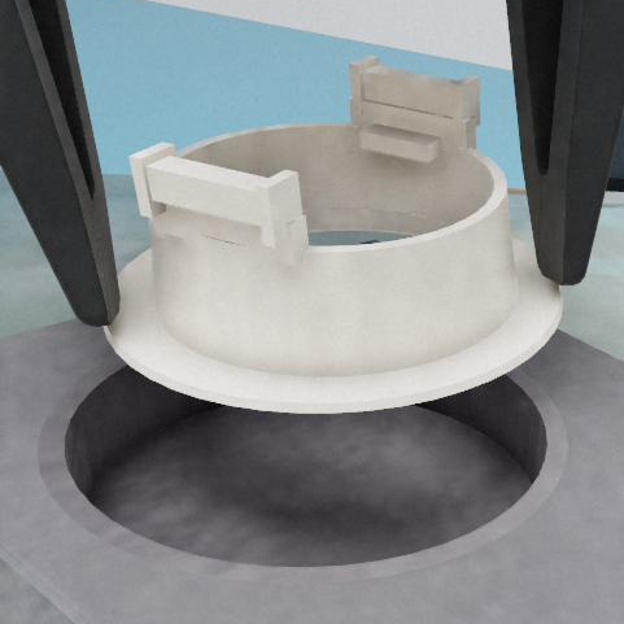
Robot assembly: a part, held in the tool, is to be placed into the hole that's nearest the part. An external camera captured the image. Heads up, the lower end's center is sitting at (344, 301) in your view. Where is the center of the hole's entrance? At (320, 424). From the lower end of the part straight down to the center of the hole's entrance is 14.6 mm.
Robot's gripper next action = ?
Tilt the part's rear end 4.1° right, pivoting on its lower end. Move the part 3.5 mm left and 9.8 mm toward the camera. Then guide it straight in.
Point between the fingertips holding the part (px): (346, 297)
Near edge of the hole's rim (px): (320, 566)
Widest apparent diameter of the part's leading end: 459 px
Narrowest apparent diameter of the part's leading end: 205 px
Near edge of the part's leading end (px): (349, 419)
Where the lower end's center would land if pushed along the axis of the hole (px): (345, 390)
